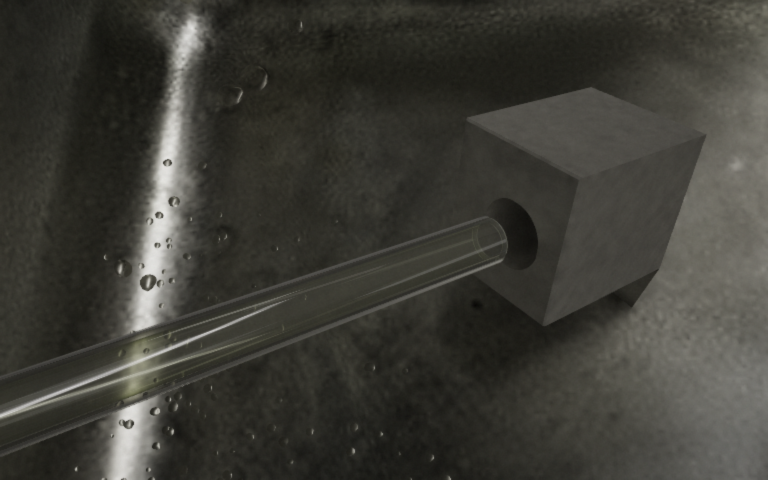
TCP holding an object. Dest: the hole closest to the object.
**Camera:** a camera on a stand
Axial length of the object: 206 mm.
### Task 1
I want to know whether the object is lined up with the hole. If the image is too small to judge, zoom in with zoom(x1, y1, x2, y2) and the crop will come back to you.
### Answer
zoom(360, 140, 590, 370)
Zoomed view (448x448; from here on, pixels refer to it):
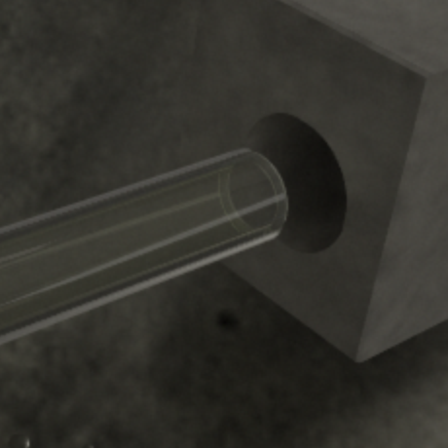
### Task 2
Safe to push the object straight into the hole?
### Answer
Yes. It's lined up and straight, so push it straight in.
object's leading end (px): (255, 193)
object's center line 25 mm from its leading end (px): (72, 259)
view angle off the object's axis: 49°
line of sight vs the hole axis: 48°
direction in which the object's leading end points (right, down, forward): [0.80, -0.26, 0.54]
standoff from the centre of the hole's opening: 4.0 mm
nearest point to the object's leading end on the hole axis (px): (266, 193)
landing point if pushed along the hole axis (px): (281, 184)
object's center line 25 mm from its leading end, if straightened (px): (72, 264)
